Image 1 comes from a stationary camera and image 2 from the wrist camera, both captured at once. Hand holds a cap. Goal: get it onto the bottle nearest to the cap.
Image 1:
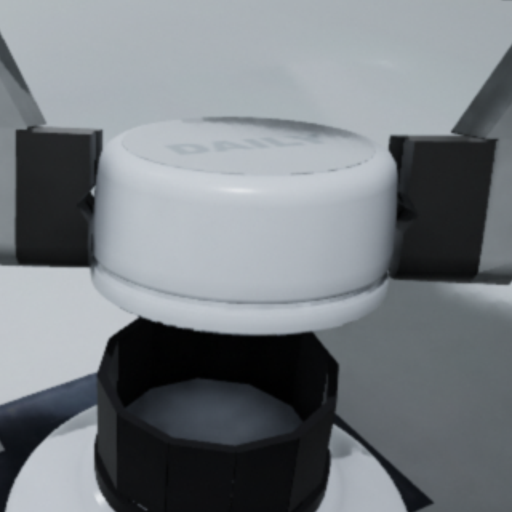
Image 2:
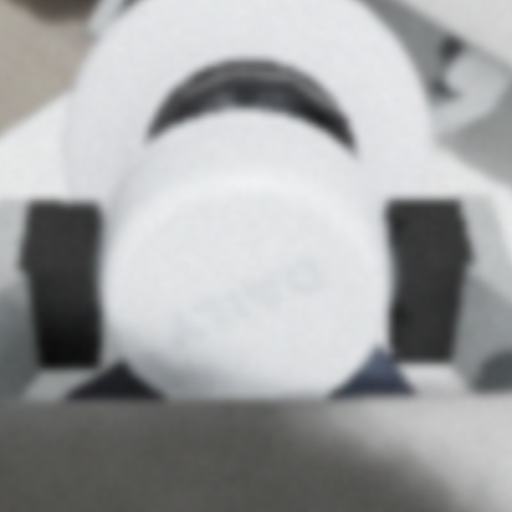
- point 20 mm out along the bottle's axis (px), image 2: (255, 219)
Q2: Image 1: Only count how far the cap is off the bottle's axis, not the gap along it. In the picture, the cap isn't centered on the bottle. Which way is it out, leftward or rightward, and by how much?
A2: Rightward, 1 mm
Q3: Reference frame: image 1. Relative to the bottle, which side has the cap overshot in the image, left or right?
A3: Right
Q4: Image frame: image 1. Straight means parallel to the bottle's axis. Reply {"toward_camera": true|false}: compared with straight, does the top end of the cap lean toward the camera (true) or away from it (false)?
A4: {"toward_camera": false}
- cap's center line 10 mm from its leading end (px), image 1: (241, 209)
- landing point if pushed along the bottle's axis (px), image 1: (228, 350)
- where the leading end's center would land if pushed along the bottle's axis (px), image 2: (242, 217)
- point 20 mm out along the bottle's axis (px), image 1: (228, 250)
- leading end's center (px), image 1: (235, 280)
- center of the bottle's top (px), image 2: (252, 188)
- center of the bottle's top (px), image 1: (217, 369)
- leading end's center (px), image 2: (243, 238)
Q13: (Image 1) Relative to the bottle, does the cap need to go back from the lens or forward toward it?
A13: Forward toward the lens, 5 mm.
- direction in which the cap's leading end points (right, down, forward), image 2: [-0.06, -0.42, 0.91]
